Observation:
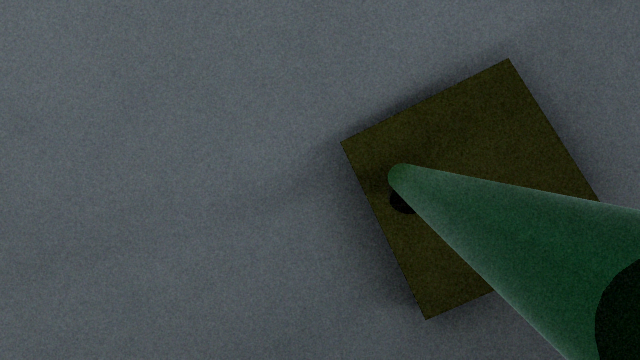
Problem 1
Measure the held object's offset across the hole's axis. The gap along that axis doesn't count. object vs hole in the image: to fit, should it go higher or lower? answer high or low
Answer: low
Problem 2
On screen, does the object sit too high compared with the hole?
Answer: Yes
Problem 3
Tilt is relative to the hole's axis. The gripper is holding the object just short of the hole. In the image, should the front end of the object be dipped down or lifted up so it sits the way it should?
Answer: down
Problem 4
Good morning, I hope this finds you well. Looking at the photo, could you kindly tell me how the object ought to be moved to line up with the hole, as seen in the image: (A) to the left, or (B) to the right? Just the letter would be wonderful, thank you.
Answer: B
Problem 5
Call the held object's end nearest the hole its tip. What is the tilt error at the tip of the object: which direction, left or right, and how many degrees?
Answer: Left, 7°
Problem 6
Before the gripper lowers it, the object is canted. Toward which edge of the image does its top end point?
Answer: Right
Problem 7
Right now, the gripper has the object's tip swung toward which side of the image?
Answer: Left
